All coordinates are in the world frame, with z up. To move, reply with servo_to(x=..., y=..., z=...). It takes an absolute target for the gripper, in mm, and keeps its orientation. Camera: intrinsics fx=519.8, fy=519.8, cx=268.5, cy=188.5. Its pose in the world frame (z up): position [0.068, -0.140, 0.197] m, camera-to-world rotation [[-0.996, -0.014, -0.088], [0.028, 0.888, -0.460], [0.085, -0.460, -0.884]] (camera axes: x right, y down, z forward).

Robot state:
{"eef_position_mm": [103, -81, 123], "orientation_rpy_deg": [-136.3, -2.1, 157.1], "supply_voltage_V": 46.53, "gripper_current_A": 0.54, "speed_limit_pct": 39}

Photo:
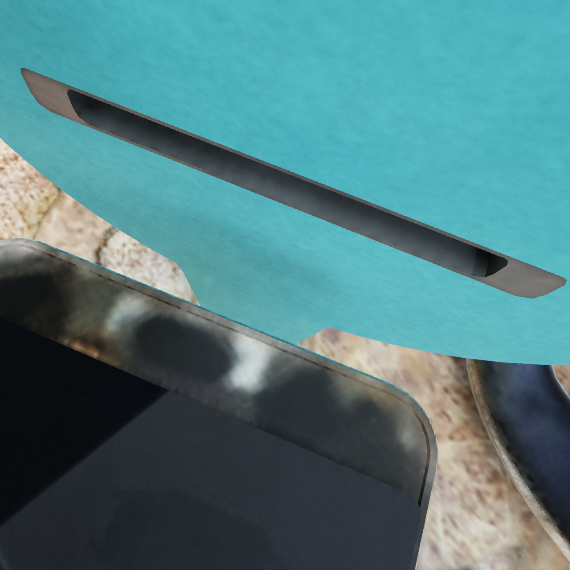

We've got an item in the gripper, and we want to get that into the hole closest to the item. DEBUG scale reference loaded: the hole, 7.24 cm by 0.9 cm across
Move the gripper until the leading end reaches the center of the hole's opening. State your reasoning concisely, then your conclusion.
Now at [103, -81, 123]
Move by [-10, -19, 5]
x: 103 - 10 = 93
y: -81 - 19 = -100
z: 123 + 5 = 128
So: servo_to(x=93, y=-100, z=128)
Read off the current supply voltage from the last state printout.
46.53 V
